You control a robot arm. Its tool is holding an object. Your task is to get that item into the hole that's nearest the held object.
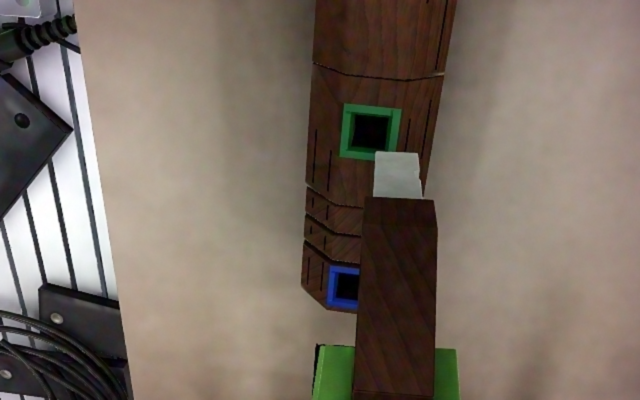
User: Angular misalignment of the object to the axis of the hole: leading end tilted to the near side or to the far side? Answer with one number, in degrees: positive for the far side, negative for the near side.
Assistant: -5

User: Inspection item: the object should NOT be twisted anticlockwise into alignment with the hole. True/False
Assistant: True

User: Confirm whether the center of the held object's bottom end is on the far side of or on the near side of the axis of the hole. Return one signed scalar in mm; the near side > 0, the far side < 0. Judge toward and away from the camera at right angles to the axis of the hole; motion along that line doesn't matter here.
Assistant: 5.0
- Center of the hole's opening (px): (369, 133)
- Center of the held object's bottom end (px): (395, 165)
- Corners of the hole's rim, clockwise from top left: (352, 113), (391, 117), (386, 153), (348, 149)
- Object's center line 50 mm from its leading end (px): (397, 271)
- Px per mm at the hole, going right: 2.7
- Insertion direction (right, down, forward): [0.13, -0.44, 0.89]
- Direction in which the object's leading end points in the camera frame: [0.11, -0.51, 0.85]
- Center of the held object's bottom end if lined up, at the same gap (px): (362, 178)
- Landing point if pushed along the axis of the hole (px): (395, 122)
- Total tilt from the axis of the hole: 5 degrees
